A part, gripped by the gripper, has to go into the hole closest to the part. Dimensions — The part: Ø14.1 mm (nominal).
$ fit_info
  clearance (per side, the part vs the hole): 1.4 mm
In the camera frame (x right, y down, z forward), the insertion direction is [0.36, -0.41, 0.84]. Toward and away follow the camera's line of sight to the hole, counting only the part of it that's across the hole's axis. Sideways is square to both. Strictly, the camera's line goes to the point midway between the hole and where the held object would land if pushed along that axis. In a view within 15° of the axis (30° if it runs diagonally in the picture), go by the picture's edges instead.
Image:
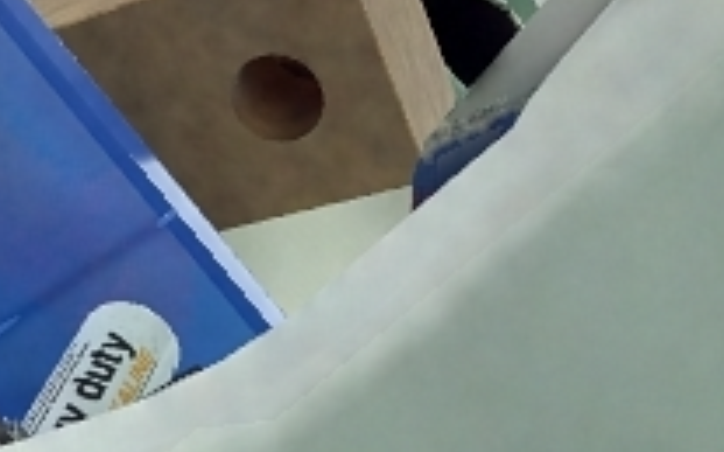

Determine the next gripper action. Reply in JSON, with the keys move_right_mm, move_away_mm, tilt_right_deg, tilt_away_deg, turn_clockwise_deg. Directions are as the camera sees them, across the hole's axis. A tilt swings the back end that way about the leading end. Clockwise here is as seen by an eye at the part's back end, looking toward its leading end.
{"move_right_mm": 0.3, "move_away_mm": -8.3, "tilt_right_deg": -1, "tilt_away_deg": -3, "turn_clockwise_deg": 0}
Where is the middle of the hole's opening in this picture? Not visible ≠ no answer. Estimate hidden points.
(276, 98)
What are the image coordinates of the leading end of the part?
(132, 341)
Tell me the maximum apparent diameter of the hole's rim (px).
96 px
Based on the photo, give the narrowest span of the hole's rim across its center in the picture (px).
85 px
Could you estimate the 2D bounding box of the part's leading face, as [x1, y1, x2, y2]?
[85, 299, 181, 383]
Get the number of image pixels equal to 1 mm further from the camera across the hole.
5.0
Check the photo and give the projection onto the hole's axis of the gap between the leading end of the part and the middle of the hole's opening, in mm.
70.2 mm
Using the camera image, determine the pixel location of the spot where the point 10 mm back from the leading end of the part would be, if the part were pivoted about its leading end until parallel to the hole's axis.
(108, 382)
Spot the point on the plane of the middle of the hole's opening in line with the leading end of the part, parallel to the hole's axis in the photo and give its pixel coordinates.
(254, 133)
